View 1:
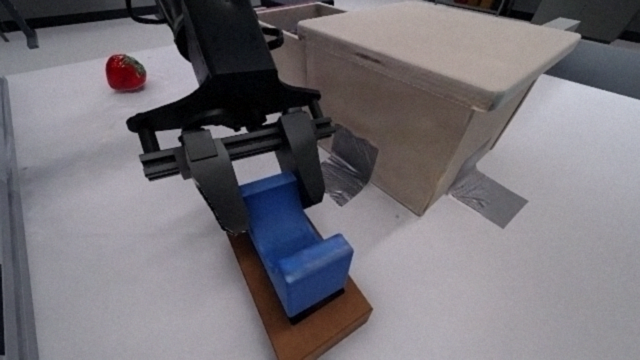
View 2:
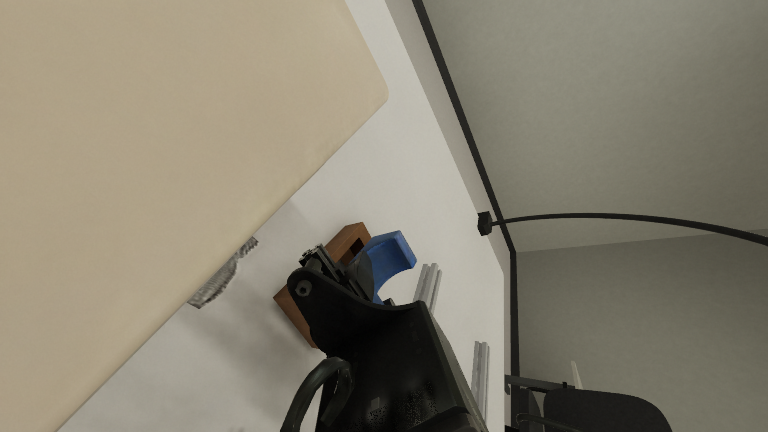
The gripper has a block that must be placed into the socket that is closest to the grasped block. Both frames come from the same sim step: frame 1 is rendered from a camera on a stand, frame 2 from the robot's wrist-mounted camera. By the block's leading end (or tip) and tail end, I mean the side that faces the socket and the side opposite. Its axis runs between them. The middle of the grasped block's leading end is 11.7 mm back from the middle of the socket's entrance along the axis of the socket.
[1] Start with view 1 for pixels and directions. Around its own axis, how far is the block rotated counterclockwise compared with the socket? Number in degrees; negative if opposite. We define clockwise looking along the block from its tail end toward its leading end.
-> -1
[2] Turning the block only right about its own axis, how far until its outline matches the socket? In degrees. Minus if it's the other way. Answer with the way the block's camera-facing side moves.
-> +1
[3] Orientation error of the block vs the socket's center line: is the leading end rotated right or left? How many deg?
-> 3° left
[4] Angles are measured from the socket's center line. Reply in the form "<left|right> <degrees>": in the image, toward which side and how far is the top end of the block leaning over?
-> right 3
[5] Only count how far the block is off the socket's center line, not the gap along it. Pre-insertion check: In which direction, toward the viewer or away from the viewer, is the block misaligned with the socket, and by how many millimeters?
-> Toward the viewer, 2.3 mm
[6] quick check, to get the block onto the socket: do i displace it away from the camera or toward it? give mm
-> away from the camera, 2.3 mm
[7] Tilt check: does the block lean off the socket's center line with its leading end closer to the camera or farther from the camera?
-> closer
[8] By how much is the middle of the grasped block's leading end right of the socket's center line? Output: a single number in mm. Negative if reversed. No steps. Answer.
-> -0.7
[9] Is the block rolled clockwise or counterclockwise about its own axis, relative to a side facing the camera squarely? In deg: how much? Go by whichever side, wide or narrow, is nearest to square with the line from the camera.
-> 25° counterclockwise
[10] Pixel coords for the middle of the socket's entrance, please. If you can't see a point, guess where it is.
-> (291, 258)
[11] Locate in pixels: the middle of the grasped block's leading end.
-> (289, 251)
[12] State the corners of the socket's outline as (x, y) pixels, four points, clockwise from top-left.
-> (246, 230), (291, 210), (346, 291), (292, 326)
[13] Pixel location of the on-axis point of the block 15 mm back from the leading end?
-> (289, 233)
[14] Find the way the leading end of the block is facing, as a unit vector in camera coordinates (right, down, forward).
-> [-0.06, 0.77, 0.63]
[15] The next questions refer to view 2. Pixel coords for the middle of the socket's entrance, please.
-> (348, 276)
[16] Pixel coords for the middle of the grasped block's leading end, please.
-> (362, 274)
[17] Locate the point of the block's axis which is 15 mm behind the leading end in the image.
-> (376, 273)
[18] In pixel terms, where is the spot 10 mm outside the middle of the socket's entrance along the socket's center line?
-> (358, 275)
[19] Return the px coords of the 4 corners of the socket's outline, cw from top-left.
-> (359, 236), (375, 265), (335, 323), (312, 290)
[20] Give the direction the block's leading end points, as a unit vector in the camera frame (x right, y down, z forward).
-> [-0.73, 0.23, 0.64]
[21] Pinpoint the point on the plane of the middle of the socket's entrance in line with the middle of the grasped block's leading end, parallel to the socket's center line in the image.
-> (350, 275)
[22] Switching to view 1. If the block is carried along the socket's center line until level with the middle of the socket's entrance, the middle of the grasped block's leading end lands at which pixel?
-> (291, 262)
